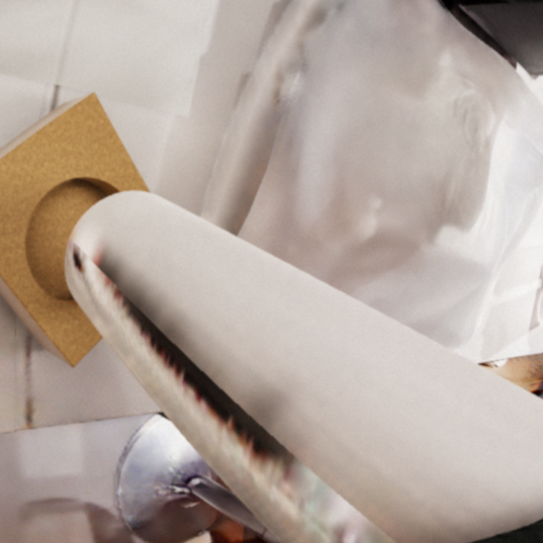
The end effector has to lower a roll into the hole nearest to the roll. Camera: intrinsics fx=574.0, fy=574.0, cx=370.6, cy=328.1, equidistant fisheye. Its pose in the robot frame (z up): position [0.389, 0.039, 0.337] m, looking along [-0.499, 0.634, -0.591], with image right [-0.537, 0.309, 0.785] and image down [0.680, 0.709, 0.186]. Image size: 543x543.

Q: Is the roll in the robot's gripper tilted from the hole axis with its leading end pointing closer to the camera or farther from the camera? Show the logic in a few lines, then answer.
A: Leading end at (128, 257)
50 mm back along its center line: (171, 293)
If it were straight, that would be at (188, 269)
The difference has a component of 9.9 px closer to the camera
At about 2.12 px/mm, that's 9.9 / 2.12 = 4.7 mm
Its rear end leans asin(4.7 / 50) = 5° that way, so its leading end points farther from the camera
Final answer: Farther

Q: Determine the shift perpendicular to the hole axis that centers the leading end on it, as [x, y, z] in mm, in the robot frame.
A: [1.9, -7.3, 0.0]

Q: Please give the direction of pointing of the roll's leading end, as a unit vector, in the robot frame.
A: [-0.22, -0.07, -0.97]

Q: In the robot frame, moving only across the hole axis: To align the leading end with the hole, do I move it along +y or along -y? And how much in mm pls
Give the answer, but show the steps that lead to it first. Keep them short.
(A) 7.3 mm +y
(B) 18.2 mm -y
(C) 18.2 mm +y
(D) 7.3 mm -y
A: Move down in the image ≈ -3.4 mm, along [0.75, 0.67, 0.00]
Move farther from the camera ≈ -6.7 mm, along [-0.67, 0.75, 0.00]
y: -3.4 × 0.67 + -6.7 × 0.75 = -7.3 mm
Final answer: D

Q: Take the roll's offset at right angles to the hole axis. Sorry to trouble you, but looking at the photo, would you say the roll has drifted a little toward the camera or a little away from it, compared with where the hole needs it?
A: away

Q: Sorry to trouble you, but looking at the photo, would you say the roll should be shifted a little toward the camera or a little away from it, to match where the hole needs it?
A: toward

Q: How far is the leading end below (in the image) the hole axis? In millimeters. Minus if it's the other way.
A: 3.4
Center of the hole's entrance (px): (84, 241)
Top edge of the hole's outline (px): (97, 178)
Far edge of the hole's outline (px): (137, 251)
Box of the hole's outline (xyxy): [25, 177, 138, 305]
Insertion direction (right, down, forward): [-0.79, -0.19, 0.59]
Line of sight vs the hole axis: 24 degrees
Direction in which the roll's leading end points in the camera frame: [-0.67, -0.38, 0.64]
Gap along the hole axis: 37.6 mm
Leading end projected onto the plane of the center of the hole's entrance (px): (94, 250)
